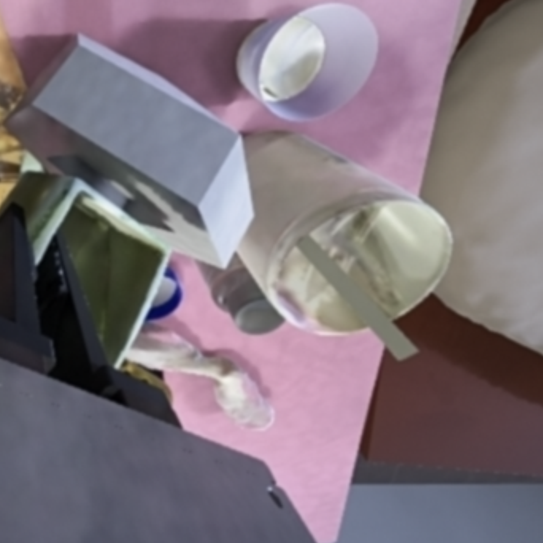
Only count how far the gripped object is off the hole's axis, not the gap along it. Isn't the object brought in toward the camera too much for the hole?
Yes
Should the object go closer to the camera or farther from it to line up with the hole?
Farther
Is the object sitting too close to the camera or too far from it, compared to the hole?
Too close
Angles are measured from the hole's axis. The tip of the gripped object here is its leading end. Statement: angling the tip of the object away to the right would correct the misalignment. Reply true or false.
true
